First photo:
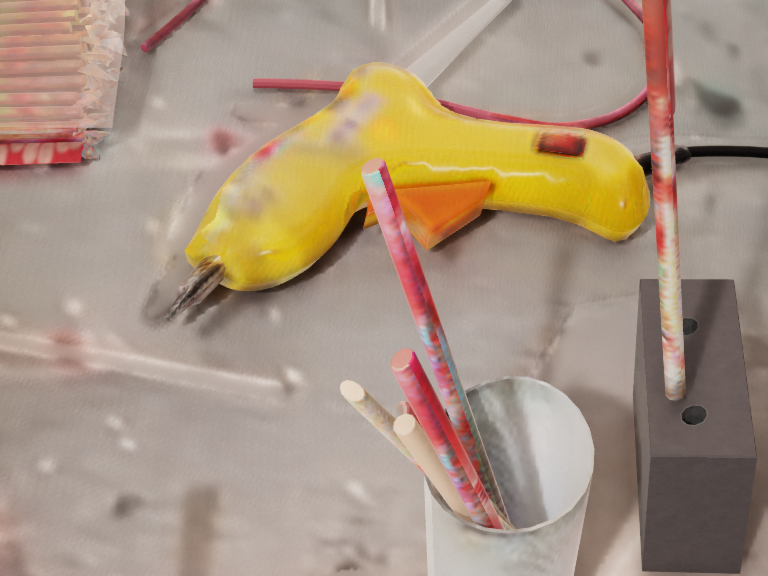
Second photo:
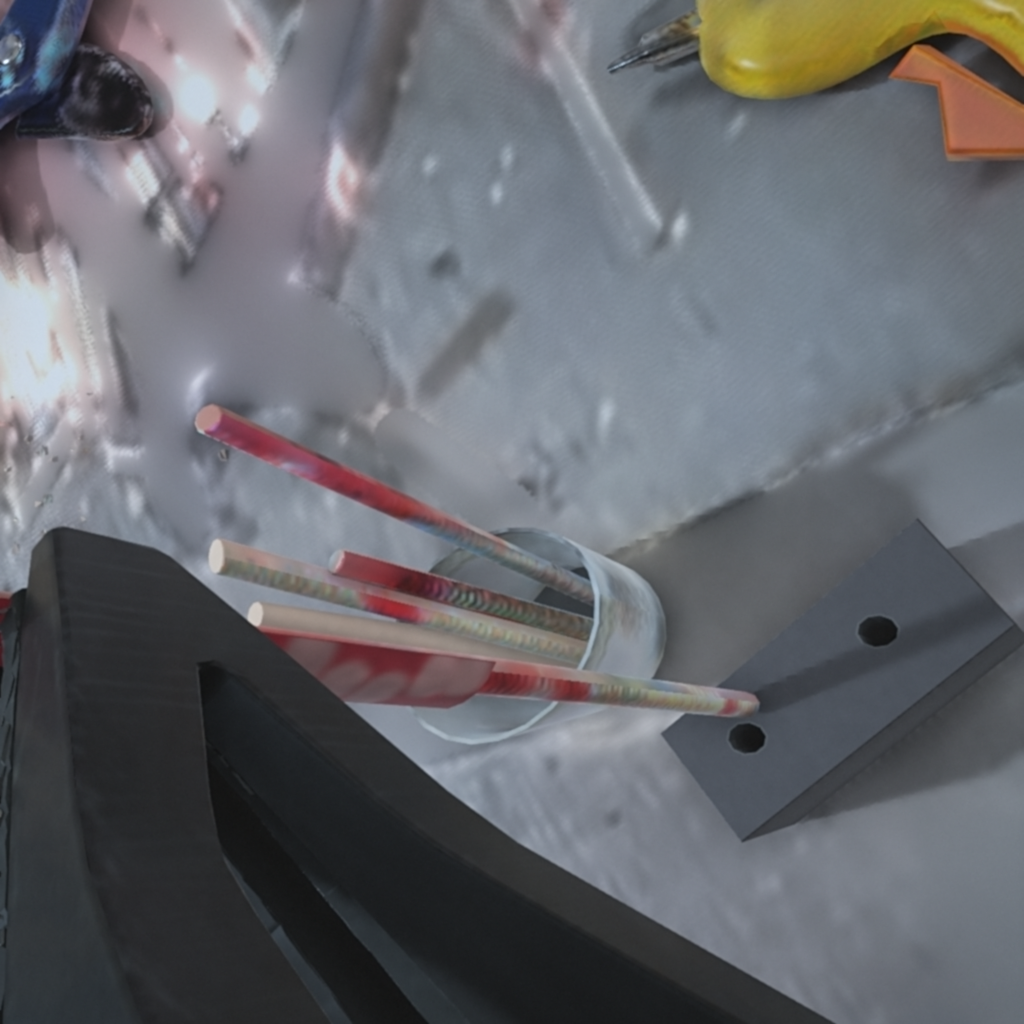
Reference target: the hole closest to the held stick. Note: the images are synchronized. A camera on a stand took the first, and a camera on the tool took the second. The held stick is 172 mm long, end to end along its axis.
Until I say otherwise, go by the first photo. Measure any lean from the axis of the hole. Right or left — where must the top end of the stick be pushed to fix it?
It must be pushed to the right.
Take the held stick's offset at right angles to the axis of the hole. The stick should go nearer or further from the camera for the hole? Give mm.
Nearer, 3 mm.
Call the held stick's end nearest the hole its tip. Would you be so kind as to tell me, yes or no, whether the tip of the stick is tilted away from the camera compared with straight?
Yes
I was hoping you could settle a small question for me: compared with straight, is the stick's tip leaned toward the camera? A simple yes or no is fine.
No
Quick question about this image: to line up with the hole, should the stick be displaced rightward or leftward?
It should be displaced rightward.
